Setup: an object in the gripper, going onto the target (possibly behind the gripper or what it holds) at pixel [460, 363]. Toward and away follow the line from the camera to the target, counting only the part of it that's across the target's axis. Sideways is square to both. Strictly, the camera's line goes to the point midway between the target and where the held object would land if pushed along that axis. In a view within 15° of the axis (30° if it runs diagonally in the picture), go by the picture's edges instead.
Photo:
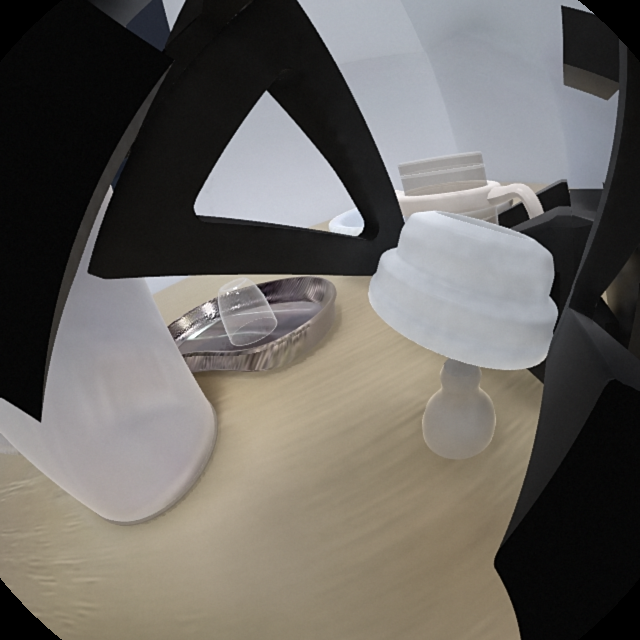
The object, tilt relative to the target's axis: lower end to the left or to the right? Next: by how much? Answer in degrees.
20° left
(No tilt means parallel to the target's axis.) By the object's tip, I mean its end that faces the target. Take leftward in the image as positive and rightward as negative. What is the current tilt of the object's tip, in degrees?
20°
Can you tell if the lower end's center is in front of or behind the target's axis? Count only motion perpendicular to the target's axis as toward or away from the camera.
behind
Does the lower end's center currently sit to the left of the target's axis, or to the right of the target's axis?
right
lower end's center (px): (461, 311)
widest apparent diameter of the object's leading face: 189 px
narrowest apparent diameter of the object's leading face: 76 px
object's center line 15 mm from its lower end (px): (476, 257)
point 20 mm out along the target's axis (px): (457, 298)
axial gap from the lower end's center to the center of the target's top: 12.8 mm
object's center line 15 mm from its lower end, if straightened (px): (457, 258)
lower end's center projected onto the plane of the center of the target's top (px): (463, 349)
